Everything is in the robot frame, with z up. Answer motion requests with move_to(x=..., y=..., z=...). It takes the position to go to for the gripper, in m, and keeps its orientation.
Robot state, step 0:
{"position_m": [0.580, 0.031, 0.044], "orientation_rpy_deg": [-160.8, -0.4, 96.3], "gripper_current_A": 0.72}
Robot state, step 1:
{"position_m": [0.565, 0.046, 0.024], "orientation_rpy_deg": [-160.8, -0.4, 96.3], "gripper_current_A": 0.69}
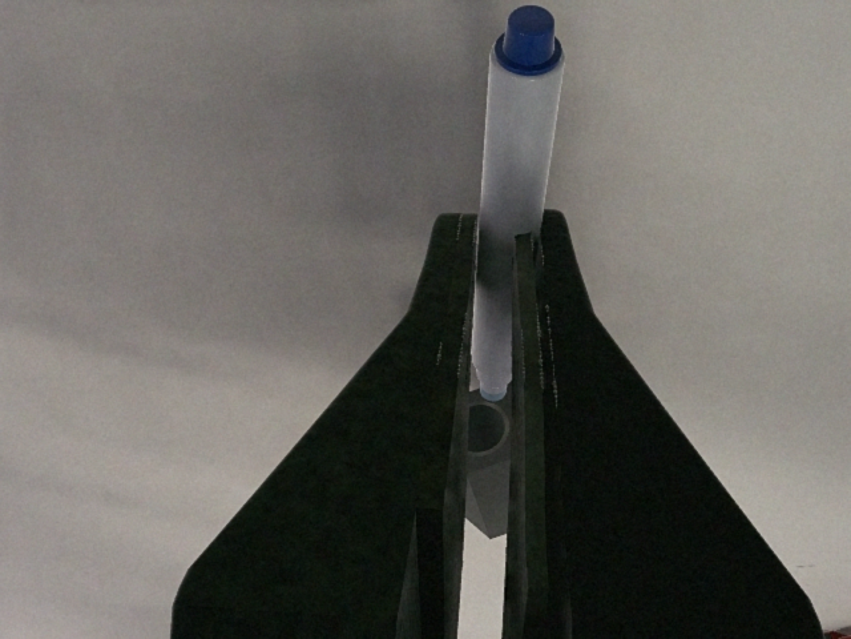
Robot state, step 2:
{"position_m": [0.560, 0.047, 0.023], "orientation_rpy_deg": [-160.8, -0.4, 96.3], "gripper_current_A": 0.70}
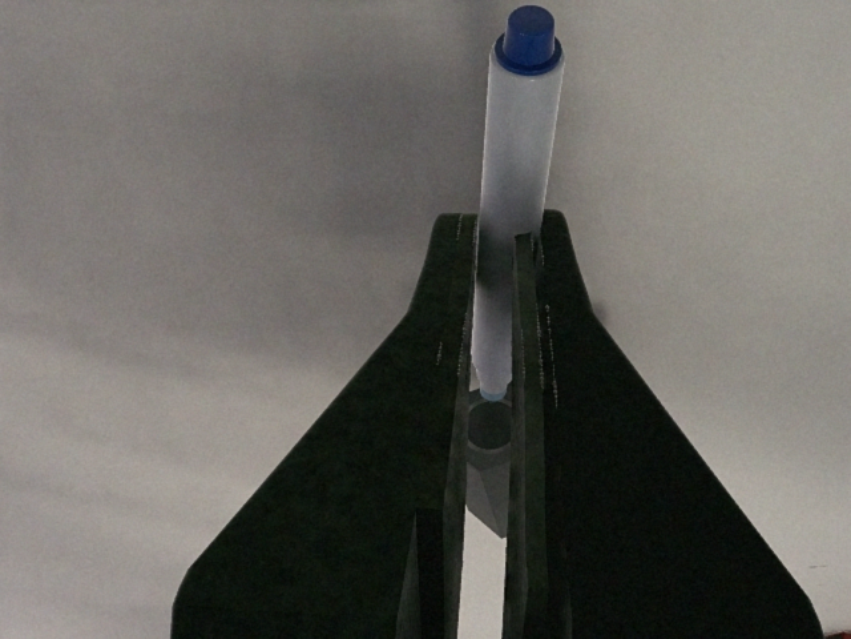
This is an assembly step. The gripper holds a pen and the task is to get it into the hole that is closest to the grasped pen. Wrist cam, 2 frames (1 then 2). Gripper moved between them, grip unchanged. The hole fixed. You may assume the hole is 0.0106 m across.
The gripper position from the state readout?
[0.560, 0.047, 0.023]
